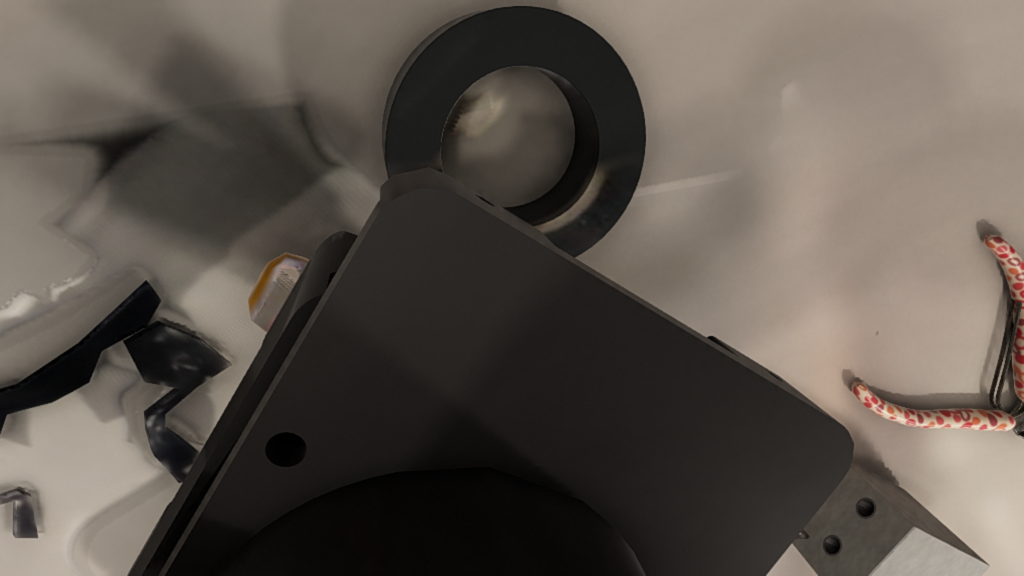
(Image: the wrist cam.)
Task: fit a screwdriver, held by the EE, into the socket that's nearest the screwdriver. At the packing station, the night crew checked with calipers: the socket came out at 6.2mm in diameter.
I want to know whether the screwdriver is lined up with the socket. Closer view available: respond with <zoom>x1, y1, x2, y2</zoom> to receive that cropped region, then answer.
<zoom>780, 476, 880, 576</zoom>
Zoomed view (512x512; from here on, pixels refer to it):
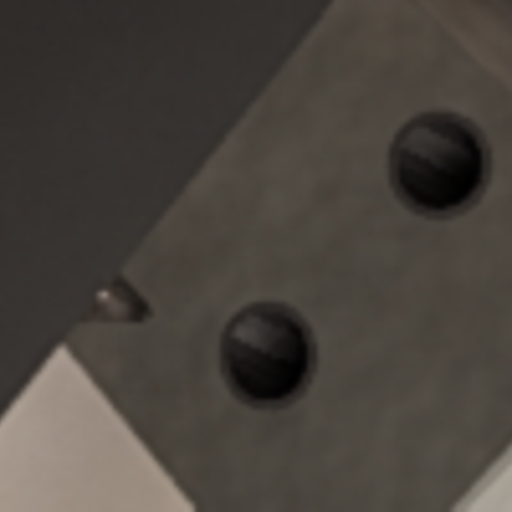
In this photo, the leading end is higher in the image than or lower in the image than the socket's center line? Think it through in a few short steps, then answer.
Leading end at x=143, y=311, socket at x=267, y=355
Gap along the axis ≈ 12.9 mm
Pushed straight in, it lands at x=261, y=366
Its miss has a component of 12.1 px toward the bottom of the picture
Scale that way ≈ 14.5 px/mm
Offset = 12.1 / 14.5 = 0.8 mm
Answer: Lower
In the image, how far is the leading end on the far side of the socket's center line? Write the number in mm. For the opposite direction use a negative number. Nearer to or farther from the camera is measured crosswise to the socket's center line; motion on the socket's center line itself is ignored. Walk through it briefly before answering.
Leading end at x=143, y=311, socket at x=267, y=355
Gap along the axis ≈ 12.9 mm
Pushed straight in, it lands at x=261, y=366
Its miss has a component of 1.7 px further from the camera
Scale that way ≈ 13.37 px/mm
Offset = 1.7 / 13.37 = 0.1 mm
Answer: 0.1
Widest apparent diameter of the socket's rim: 91 px
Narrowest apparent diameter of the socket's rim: 80 px
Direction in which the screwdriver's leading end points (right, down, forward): [0.81, 0.44, 0.38]
